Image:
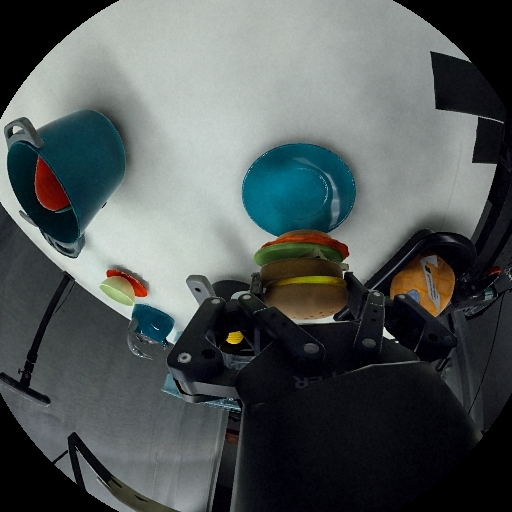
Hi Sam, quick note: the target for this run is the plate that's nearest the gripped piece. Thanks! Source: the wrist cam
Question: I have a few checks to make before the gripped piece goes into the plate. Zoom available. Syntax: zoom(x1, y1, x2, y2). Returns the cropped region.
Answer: zoom(130, 140, 440, 450)
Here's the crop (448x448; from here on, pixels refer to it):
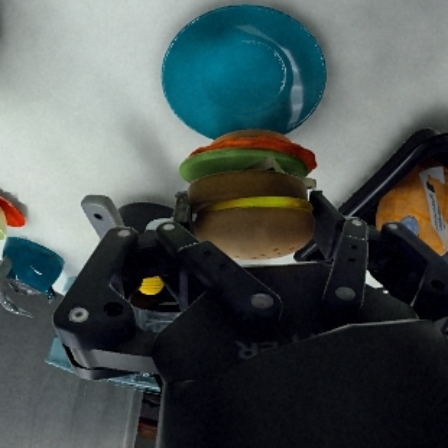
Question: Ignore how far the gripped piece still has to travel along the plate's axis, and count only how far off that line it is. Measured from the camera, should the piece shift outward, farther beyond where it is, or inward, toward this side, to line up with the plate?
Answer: Inward
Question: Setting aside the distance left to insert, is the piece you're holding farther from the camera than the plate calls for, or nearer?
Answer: Farther
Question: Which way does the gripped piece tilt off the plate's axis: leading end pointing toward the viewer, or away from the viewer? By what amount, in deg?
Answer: Toward, 20°
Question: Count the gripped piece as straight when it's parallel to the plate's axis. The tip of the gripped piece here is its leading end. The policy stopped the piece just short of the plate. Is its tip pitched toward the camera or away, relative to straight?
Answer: Its tip is pitched toward the camera.
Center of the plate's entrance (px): [244, 85]
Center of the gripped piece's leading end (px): [250, 146]
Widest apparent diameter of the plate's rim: 156 px
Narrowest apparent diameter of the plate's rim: 131 px
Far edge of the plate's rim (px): [249, 141]
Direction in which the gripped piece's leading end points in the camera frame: [0.03, -0.94, 0.34]
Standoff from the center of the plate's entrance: 22 mm
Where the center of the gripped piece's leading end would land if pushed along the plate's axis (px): [248, 122]
